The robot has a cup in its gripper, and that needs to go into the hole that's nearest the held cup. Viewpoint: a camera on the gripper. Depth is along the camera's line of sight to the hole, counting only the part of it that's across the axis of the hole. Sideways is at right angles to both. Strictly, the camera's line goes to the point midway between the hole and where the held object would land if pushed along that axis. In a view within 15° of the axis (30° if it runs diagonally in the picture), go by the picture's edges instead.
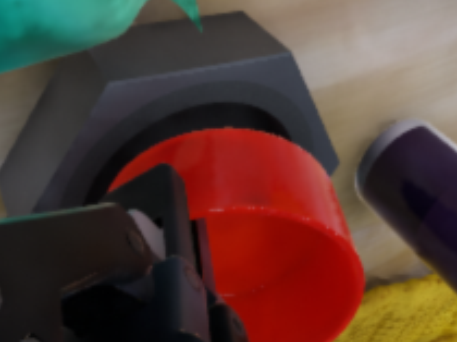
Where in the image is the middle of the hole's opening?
x=193, y=203

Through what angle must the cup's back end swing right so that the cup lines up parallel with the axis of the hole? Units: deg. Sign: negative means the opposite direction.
20

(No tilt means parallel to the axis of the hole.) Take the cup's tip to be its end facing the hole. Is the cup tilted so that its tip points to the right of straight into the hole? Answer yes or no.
yes

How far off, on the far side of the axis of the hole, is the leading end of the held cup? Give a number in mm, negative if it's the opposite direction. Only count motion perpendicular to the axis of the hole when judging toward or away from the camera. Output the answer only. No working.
-8

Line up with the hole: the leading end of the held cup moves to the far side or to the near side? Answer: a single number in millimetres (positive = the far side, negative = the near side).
8

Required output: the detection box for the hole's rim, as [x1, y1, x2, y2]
[79, 102, 295, 287]

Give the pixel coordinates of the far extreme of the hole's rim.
x=234, y=259

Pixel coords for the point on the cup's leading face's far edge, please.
x=258, y=286

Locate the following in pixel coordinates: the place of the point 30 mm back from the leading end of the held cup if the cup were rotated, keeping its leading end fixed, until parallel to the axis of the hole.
x=267, y=285

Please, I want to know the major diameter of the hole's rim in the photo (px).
235 px

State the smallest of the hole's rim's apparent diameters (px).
159 px

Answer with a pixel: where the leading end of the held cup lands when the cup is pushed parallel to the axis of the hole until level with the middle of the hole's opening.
x=193, y=183

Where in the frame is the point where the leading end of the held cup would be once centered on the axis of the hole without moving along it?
x=219, y=239

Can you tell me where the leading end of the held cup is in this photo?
x=219, y=219
